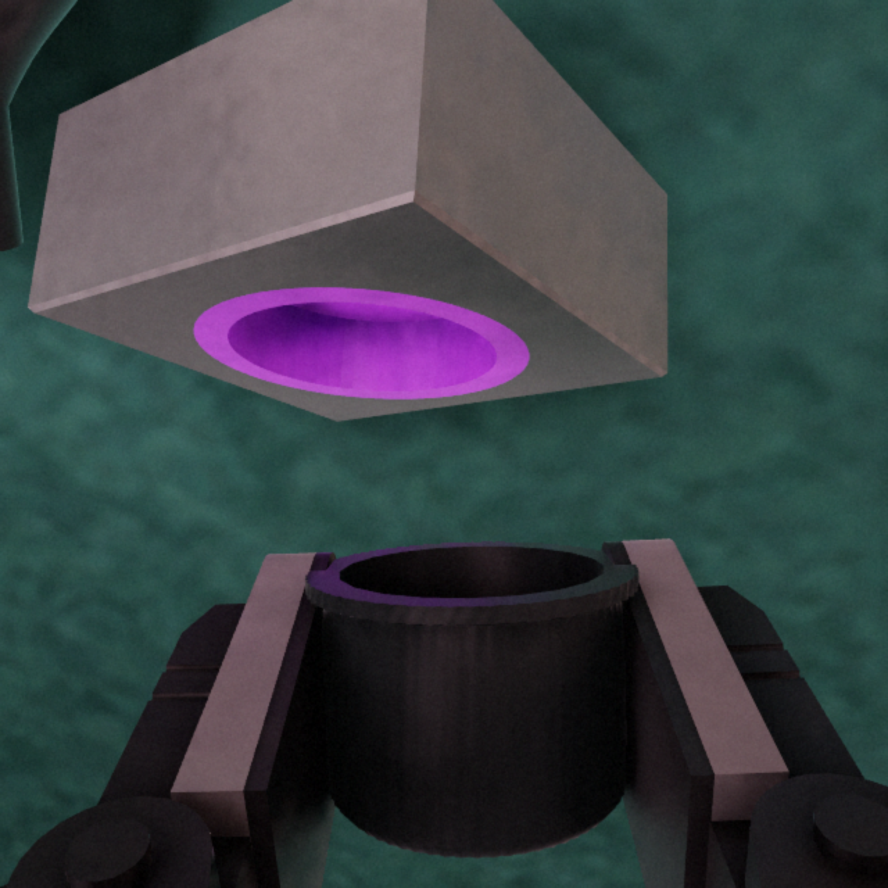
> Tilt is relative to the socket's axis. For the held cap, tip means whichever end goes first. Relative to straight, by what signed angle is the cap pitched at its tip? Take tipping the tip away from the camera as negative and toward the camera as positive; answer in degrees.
+17°

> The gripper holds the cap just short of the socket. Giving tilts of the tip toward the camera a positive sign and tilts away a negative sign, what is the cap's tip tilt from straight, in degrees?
+17°

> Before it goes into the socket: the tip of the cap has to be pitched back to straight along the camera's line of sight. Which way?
Away from the lens

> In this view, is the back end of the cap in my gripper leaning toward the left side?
No

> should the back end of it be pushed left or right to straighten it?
left

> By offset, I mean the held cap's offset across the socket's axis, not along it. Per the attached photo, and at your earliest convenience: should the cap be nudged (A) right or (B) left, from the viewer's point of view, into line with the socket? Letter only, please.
B

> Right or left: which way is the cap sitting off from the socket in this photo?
right

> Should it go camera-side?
No.

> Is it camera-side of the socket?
Yes.

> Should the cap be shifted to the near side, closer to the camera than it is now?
No
